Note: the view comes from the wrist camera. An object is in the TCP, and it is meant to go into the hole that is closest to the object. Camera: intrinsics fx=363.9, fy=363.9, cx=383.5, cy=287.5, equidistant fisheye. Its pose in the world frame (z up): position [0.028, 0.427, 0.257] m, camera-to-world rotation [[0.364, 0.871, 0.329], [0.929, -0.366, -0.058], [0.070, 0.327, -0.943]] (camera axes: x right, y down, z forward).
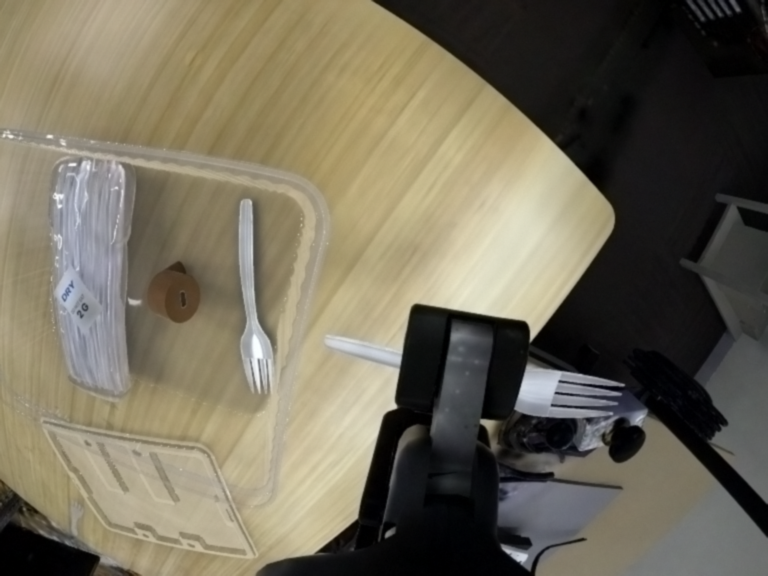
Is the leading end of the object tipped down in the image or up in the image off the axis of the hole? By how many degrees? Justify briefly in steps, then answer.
Leading end at (324, 340)
50 mm back along its center line: (413, 361)
If it were straight, that would be at (412, 363)
The difference has a component of 1.9 px up in the image
At about 1.98 px/mm, that's 1.9 / 1.98 = 1.0 mm
Its tail end leans asin(1.0 / 50) = 1° that way, so its leading end points down in the image
Answer: 1 degree down

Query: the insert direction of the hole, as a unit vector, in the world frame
[-0.40, -0.82, -0.41]

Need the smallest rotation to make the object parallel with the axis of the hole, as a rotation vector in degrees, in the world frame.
[1, 0, -1]

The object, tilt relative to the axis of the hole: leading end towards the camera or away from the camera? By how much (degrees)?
0 degrees

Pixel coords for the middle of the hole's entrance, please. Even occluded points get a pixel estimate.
(183, 299)

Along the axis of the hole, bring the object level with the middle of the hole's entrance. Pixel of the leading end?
(185, 299)

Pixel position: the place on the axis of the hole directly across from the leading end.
(322, 340)
